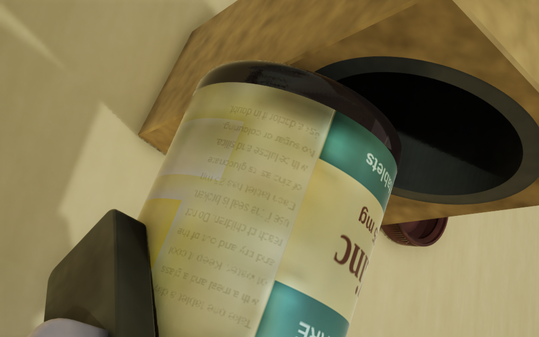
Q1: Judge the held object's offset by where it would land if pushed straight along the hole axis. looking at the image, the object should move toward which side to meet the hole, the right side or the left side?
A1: the right side
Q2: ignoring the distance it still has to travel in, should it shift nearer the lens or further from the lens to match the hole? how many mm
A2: further from the lens, 4.6 mm
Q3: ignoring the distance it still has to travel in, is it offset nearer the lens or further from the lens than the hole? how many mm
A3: nearer the lens, 4.6 mm
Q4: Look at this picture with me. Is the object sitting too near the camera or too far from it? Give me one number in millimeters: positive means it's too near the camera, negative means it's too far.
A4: +4.6 mm
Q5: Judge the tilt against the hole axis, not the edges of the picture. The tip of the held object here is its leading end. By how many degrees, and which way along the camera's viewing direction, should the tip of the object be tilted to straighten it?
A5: 6° away from the camera
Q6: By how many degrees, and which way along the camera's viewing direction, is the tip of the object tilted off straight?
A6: 6° toward the camera
